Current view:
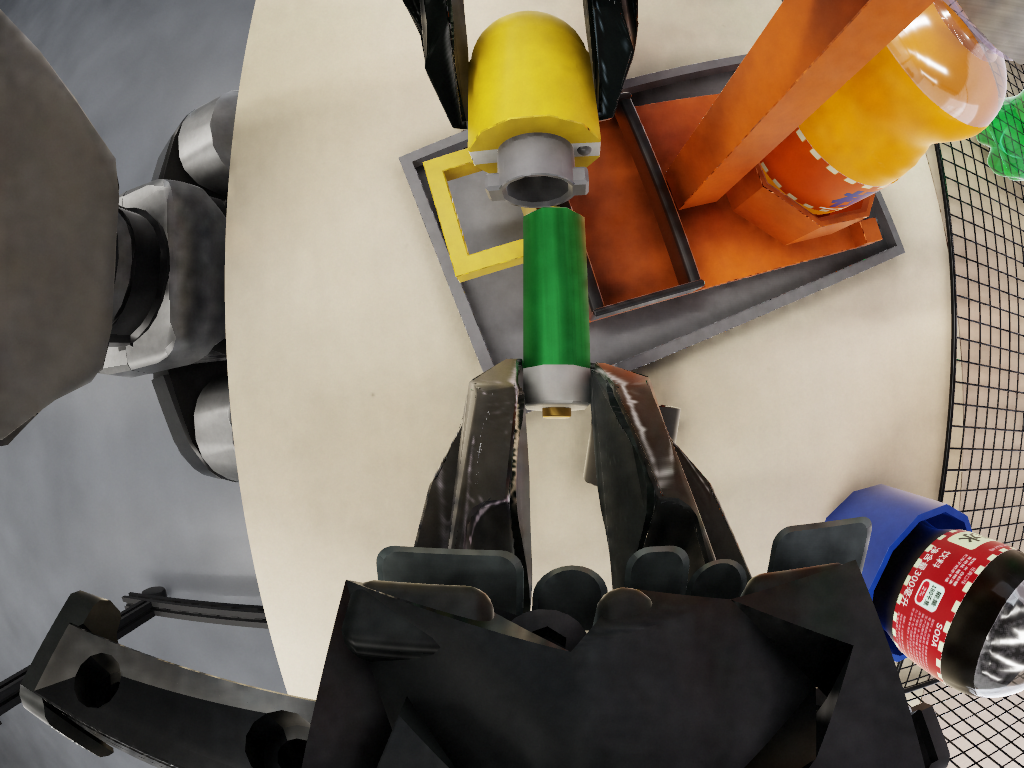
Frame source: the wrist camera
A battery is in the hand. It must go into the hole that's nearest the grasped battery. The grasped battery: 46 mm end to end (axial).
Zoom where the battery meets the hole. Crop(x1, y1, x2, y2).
crop(340, 100, 770, 530)
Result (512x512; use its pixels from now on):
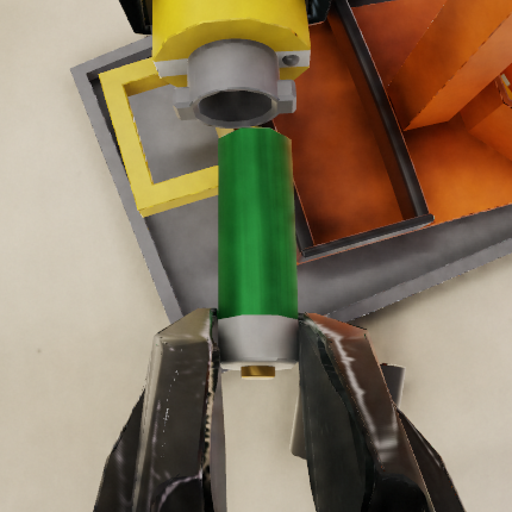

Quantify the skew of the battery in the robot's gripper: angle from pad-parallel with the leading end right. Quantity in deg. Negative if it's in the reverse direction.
0

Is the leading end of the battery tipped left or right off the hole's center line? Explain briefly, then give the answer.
Leading end at (253, 142)
30 mm back along its center line: (257, 290)
If it were straight, that would be at (261, 292)
The difference has a component of 4.9 px left
At about 5.45 px/mm, that's 4.9 / 5.45 = 0.9 mm
Its tail end leans asin(0.9 / 30) = 2° that way, so its leading end points right
So: right

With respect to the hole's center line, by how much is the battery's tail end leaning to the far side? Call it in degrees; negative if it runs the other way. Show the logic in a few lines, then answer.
Leading end at (253, 142)
30 mm back along its center line: (257, 290)
If it were straight, that would be at (261, 292)
The difference has a component of 2.1 px to the near side
At about 0.81 px/mm, that's 2.1 / 0.81 = 2.6 mm
Its tail end leans asin(2.6 / 30) = 5° that way, so its leading end points to the far side
So: -5

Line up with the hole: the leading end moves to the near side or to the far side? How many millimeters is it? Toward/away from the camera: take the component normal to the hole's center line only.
far side, 6.6 mm

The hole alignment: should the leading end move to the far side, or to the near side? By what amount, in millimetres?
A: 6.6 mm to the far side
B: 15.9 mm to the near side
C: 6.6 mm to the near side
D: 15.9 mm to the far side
A

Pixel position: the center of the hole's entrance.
(235, 110)

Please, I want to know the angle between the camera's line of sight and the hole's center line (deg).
64 degrees

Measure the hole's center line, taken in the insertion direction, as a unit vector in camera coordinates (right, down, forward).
[-0.03, -1.00, 0.07]

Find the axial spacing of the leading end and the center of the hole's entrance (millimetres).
10.7 mm

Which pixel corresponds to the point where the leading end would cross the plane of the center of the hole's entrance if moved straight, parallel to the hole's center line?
(250, 95)
